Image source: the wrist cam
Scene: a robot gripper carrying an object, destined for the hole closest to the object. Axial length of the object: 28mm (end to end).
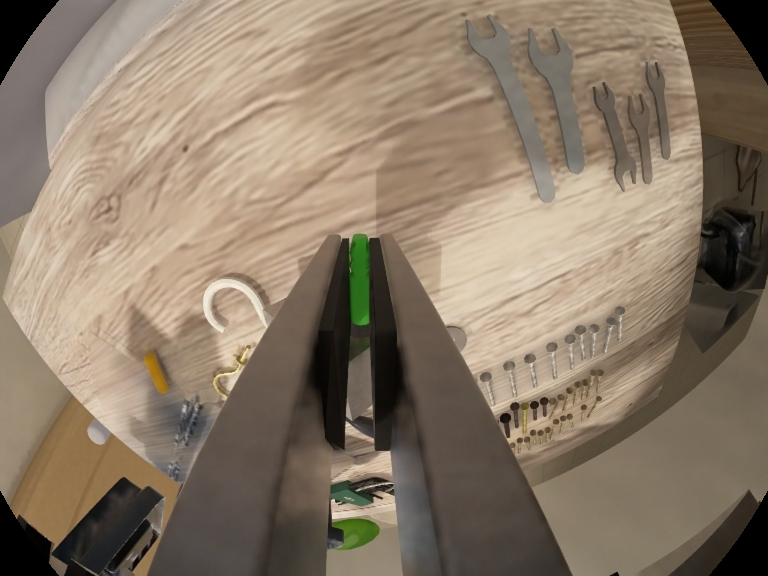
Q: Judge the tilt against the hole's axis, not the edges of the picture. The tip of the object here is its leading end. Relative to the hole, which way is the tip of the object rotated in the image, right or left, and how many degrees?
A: Left, 4 degrees
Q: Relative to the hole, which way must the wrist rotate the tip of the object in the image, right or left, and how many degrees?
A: Right, 4 degrees
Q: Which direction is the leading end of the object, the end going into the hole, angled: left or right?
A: left
